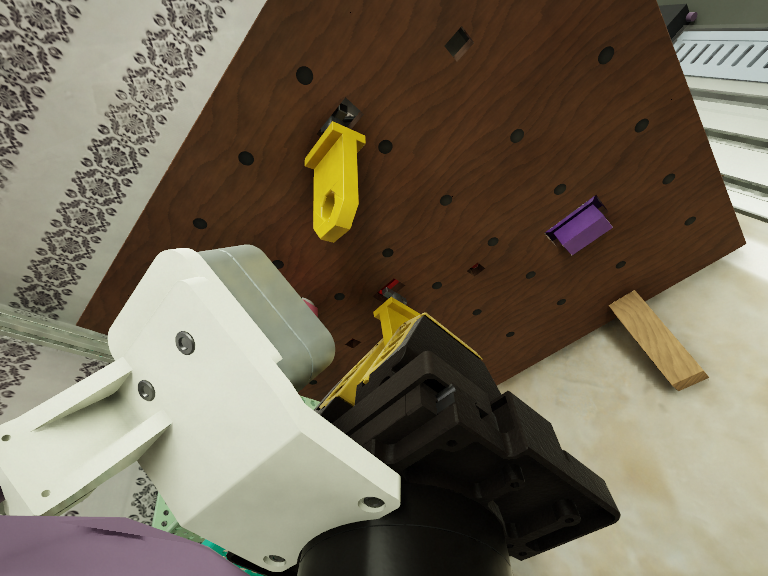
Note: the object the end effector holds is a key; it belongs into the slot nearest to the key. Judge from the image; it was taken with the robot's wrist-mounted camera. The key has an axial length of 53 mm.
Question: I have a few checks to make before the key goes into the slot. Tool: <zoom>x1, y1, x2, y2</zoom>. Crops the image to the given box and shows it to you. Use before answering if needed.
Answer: <zoom>340, 260, 440, 360</zoom>
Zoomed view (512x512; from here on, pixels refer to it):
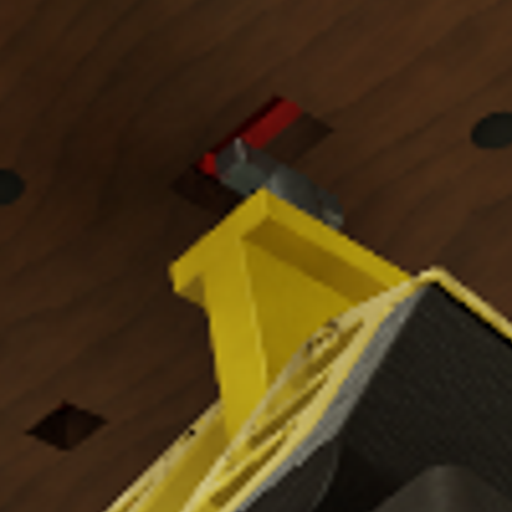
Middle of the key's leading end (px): (277, 178)
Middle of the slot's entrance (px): (249, 158)
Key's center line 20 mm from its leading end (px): (305, 310)
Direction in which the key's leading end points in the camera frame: [-0.12, -0.67, 0.74]
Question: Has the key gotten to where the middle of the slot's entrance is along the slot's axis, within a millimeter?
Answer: No
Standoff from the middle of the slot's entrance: 4.0 mm
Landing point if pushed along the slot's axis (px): (272, 152)
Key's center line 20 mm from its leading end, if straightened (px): (307, 315)
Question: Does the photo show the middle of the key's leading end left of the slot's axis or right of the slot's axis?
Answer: Right
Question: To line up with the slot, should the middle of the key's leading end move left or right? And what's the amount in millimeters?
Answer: Left, 2.6 mm
